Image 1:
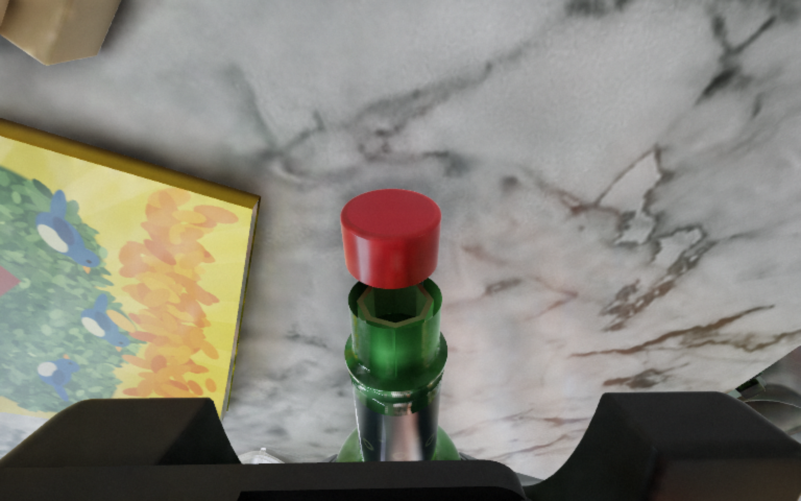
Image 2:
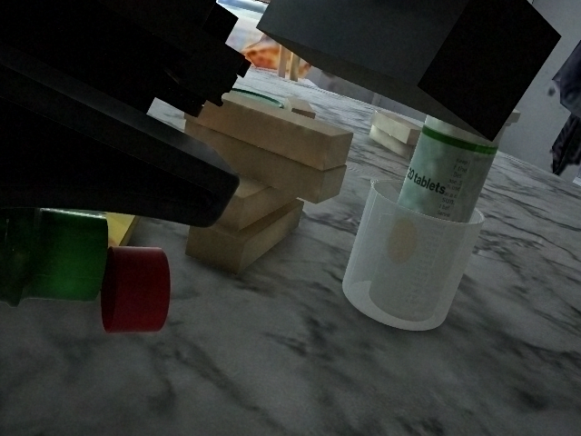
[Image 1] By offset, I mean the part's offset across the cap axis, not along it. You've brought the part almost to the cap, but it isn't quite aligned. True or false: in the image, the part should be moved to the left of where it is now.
True
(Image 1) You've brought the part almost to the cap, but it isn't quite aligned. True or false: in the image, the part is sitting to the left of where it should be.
False
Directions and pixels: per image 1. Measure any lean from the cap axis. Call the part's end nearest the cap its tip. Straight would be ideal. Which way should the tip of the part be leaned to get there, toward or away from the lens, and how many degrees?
Toward the lens, 6°
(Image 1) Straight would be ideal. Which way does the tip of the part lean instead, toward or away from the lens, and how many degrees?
Away from the lens, 6°
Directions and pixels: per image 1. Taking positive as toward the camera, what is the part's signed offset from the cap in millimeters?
+9.6 mm
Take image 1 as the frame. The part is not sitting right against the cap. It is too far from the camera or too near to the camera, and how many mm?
Too near to the camera, by 9.6 mm.
